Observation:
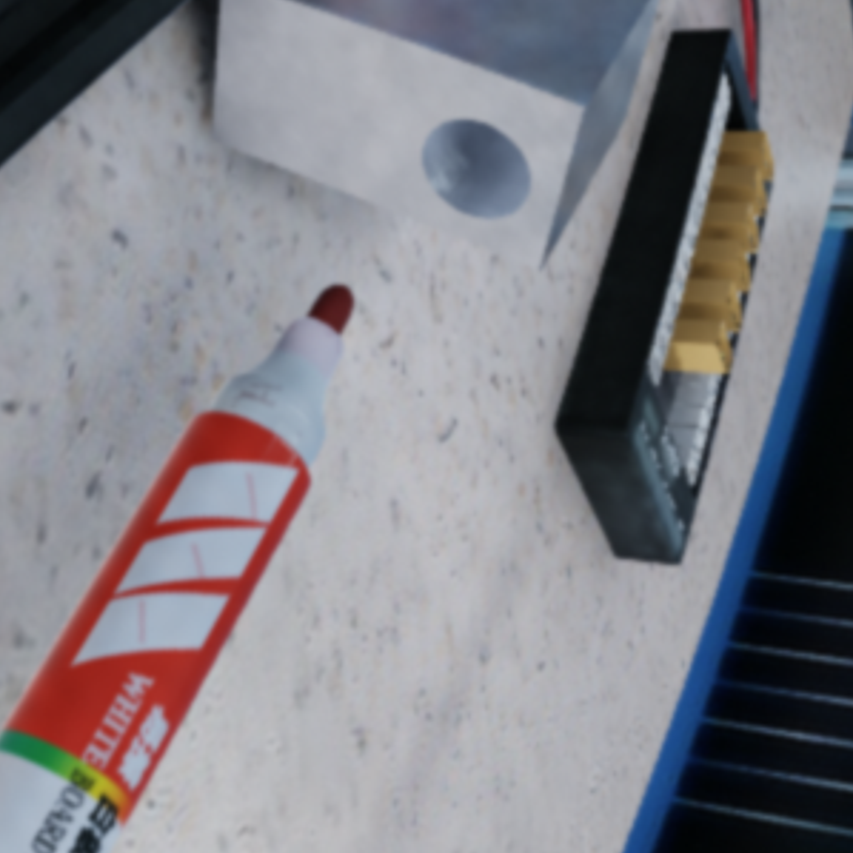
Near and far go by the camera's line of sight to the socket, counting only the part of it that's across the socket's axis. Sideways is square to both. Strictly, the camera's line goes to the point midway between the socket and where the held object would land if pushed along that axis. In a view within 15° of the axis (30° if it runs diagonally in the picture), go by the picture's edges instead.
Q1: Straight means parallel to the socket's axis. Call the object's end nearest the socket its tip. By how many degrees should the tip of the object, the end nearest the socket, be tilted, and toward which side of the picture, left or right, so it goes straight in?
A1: 5° to the right
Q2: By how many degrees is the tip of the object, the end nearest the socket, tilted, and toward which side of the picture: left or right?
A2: 5° to the left
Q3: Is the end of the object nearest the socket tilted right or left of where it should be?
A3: left
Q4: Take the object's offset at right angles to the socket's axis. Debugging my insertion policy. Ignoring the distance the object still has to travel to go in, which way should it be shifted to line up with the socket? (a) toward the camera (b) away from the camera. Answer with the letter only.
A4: b
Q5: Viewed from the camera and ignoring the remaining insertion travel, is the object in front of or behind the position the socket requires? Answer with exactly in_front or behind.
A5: in_front
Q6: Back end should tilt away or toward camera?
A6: toward
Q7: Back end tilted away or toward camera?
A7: away
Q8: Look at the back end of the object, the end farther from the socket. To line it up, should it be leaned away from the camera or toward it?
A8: Toward it
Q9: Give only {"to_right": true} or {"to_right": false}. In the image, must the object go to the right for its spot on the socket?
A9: {"to_right": true}
